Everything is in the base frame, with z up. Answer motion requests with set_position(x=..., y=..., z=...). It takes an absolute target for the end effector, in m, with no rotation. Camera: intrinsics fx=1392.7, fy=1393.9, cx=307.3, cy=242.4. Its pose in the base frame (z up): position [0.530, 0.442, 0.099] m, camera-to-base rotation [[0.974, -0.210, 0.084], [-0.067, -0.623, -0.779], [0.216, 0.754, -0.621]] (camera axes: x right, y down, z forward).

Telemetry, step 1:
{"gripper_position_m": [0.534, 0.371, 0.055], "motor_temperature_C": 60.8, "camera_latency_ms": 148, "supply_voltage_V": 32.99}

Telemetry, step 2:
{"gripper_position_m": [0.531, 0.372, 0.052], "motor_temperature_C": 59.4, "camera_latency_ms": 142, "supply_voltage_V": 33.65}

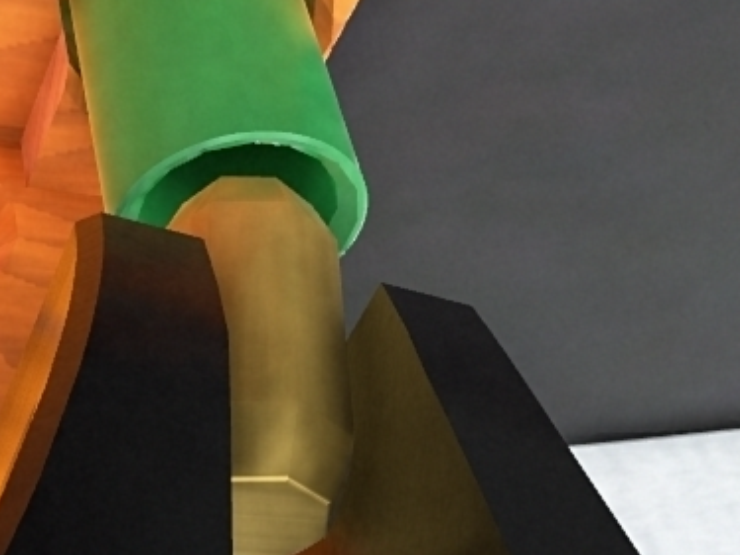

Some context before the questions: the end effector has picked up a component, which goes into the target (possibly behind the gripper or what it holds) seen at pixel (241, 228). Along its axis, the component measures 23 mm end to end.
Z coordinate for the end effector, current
0.052 m
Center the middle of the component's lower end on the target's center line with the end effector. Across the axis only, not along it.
set_position(x=0.531, y=0.367, z=0.052)
